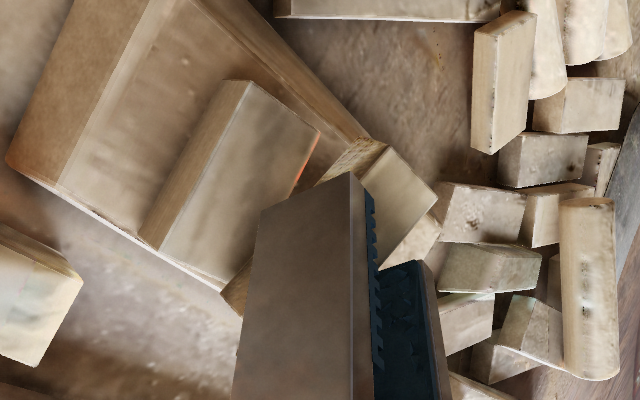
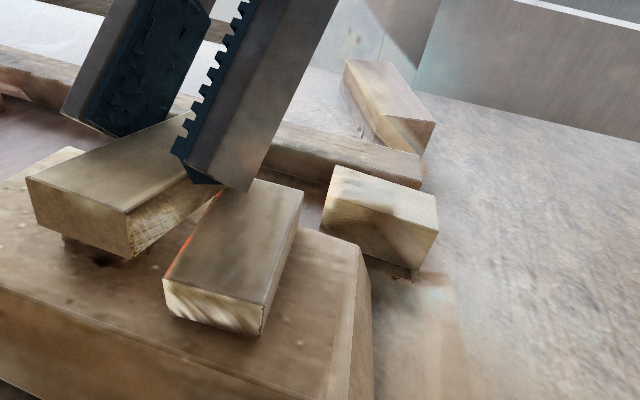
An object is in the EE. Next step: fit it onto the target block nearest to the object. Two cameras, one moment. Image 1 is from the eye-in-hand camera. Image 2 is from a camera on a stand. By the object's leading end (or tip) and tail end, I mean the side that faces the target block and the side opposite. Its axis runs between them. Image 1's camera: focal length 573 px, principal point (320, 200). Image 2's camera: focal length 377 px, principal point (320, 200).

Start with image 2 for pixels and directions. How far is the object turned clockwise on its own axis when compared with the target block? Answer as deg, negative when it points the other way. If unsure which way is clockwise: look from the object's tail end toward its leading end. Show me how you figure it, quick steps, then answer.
Across its leading end, its midline runs from (134, 175) to (204, 206)
Matched to the target block, that would run from (127, 179) to (210, 201)
So it's rolled about 14° clockwise
Answer: 14
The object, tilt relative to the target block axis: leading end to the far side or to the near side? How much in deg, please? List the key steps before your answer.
Leading end at (168, 190)
10 mm back along its center line: (167, 157)
If it were straight, that would be at (165, 158)
The difference has a component of 2.1 px to the far side
At about 2.34 px/mm, that's 2.1 / 2.34 = 0.9 mm
Its tail end leans asin(0.9 / 10) = 5° that way, so its leading end points to the near side
Answer: 5° to the near side
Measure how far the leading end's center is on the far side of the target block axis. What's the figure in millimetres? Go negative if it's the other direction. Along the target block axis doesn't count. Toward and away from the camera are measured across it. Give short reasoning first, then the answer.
Image 2: leading end at (168, 190), target block at (244, 227)
Image 1: leading end at (318, 234), target block at (246, 188)
Let g be the gap along the axis, d the offset away from image 2's camera, and s the offset to the right in image 2
s ≈ -18.9 mm
In image 2 it looks 8.9 mm out along the axis: 0.71 g + 0.7 d + 0.09 s = 8.9
In image 1 it looks 3.7 mm across the axis (down is positive): 0.95 d + 0.3 s = 3.7
Solving: g = 5.2 mm, d = 9.9 mm
Answer: 9.9
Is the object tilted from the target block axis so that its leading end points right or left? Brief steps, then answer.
Leading end at (168, 190)
10 mm back along its center line: (167, 157)
If it were straight, that would be at (165, 158)
The difference has a component of 2.2 px right
At about 4.34 px/mm, that's 2.2 / 4.34 = 0.5 mm
Its tail end leans asin(0.5 / 10) = 3° that way, so its leading end points left
Answer: left
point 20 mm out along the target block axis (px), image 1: (292, 207)
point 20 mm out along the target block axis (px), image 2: (247, 166)
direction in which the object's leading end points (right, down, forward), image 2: [-0.19, 0.81, 0.55]
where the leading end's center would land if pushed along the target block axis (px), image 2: (170, 205)
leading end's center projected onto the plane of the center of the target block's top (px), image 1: (306, 229)
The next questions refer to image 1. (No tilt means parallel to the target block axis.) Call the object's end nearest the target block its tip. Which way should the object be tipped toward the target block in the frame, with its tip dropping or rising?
dropping
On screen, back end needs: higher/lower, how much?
Higher, 6°
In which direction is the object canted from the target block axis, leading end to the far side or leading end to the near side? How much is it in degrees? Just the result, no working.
1° to the far side
